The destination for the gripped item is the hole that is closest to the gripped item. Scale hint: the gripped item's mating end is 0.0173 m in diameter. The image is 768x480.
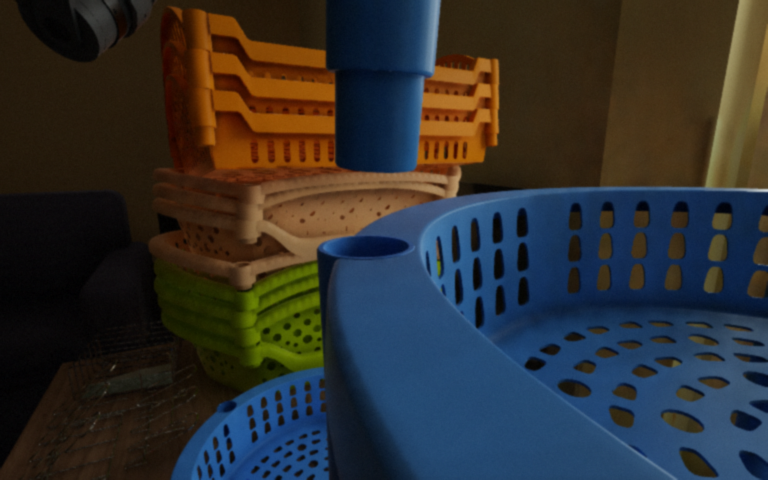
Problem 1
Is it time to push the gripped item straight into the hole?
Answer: No. Swing the gripped item's rear end 3 degrees left and 5 degrees away from the camera, pivoting on its lower end. Move the gripped item 2.3 mm left and 4.8 mm away from the camera. Then push it straight in.
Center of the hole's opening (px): (366, 245)
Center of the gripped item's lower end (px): (375, 166)
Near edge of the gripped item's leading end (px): (376, 172)
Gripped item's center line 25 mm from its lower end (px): (381, 35)
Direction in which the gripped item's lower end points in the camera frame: [-0.05, 0.95, 0.31]
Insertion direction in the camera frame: [0.00, 0.97, 0.23]
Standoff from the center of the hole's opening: 18.4 mm
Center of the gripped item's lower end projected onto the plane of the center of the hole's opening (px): (376, 250)
